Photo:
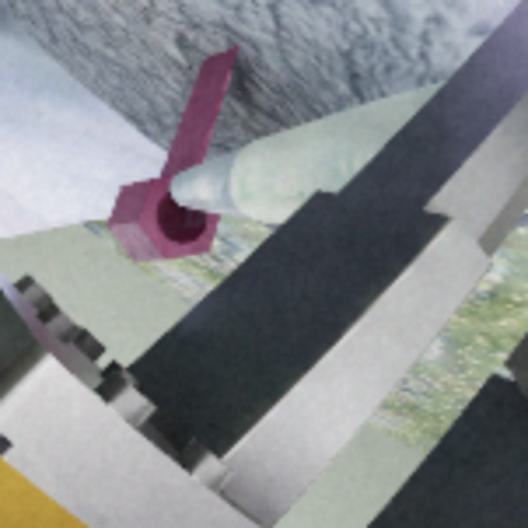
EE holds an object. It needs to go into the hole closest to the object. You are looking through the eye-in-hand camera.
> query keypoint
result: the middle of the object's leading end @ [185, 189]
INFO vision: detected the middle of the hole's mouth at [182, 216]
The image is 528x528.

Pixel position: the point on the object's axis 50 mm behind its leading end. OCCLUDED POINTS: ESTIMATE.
[315, 179]
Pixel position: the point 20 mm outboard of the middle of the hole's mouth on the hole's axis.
[224, 209]
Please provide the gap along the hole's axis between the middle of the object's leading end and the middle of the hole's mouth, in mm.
0.7 mm
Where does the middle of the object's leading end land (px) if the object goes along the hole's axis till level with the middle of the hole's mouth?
[184, 189]
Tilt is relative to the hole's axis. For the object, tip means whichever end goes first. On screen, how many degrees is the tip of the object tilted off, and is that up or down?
3.5°, up
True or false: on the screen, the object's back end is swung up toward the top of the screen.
False
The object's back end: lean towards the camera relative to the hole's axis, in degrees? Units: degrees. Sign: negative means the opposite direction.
-0.5
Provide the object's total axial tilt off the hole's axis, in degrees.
3.6 deg
